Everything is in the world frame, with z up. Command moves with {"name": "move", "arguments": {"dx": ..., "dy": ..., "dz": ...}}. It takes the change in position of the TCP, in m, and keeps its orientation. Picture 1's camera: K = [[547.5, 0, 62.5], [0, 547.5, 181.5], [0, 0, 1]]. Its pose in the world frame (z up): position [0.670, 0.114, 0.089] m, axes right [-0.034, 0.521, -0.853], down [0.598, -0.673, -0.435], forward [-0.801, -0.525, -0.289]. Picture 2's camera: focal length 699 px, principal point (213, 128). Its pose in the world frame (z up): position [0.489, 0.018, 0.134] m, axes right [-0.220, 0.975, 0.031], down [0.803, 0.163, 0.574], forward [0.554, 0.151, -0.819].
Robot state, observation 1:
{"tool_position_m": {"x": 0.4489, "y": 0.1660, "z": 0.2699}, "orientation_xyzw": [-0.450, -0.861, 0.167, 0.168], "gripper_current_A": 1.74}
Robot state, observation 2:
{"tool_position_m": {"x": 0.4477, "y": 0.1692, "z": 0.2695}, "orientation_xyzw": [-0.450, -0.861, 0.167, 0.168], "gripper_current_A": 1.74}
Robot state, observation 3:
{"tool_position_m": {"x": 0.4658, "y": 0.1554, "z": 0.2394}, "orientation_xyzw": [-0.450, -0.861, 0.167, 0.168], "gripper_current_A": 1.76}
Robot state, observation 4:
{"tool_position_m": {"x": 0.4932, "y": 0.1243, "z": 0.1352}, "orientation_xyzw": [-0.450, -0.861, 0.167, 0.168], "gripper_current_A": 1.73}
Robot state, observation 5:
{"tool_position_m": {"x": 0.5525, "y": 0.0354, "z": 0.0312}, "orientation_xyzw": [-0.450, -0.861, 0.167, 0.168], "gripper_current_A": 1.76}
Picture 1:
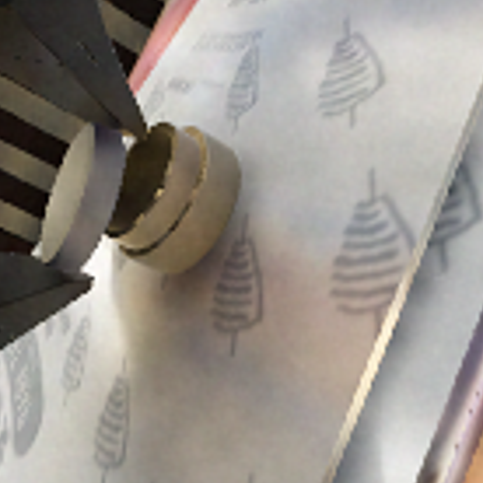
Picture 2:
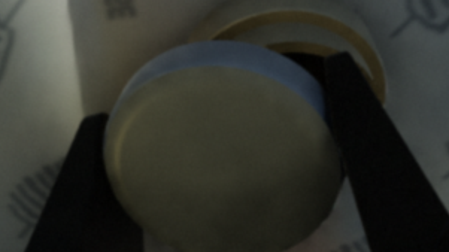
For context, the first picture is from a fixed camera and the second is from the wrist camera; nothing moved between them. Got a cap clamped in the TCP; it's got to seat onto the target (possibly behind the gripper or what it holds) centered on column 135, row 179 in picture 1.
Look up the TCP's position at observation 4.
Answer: {"x": 0.4932, "y": 0.1243, "z": 0.1352}
